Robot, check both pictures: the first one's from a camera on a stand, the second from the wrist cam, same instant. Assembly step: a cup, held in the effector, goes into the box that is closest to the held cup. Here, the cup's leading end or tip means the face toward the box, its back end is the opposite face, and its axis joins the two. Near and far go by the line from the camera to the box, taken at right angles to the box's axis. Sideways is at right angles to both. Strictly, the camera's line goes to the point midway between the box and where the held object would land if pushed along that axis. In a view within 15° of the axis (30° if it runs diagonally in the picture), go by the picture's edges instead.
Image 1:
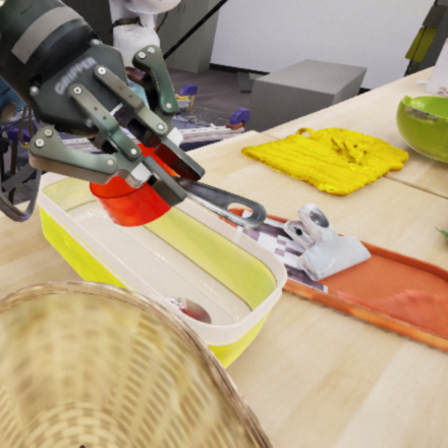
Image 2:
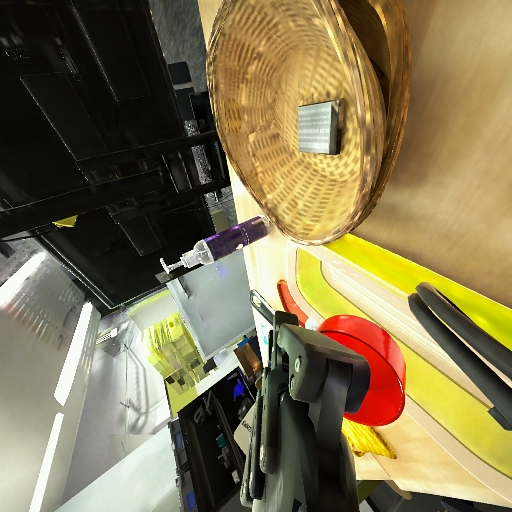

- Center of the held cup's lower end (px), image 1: (143, 198)
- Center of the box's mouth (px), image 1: (141, 216)
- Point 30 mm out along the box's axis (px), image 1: (144, 188)
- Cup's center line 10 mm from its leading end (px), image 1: (139, 189)
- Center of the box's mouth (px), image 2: (370, 339)
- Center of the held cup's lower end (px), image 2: (355, 351)
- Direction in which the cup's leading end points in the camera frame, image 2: [0.63, -0.18, 0.76]
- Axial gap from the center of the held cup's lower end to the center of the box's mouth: 20.0 mm
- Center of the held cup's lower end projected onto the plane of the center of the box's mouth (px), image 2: (369, 338)
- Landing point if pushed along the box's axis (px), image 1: (141, 216)
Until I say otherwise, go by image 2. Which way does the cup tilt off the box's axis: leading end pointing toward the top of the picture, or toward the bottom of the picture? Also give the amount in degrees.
11.6° up
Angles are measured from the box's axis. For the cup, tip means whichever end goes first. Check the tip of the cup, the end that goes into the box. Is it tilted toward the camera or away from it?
Away from it
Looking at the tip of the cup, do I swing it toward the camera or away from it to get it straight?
Toward
